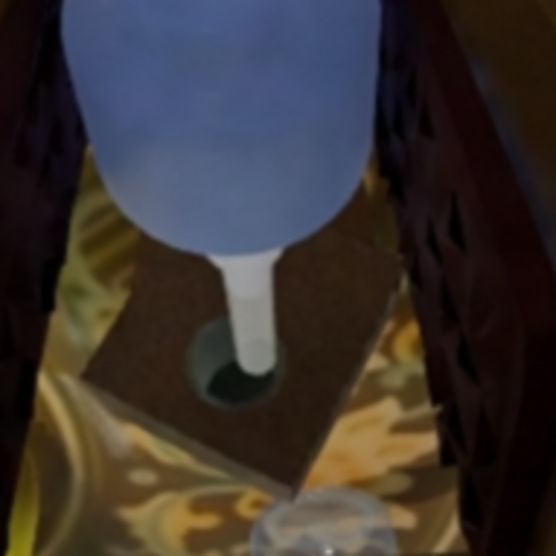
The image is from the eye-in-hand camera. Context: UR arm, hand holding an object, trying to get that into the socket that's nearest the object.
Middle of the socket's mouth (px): (235,362)
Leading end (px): (257,356)
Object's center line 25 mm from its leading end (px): (249,285)
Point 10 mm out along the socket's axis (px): (231,344)
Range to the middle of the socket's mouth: 12.9 cm
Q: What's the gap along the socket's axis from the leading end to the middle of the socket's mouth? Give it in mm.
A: Hard to tell when looking along the axis: about 0 to 12 mm. A look from the side would help.
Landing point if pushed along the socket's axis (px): (257,357)
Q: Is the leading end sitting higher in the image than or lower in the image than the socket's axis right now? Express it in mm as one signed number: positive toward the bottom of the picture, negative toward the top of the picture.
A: -1
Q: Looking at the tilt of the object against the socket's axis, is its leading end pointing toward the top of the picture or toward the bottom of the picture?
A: Down
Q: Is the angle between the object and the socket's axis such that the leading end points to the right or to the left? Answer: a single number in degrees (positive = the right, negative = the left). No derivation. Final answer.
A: 0.1
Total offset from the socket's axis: 3 mm
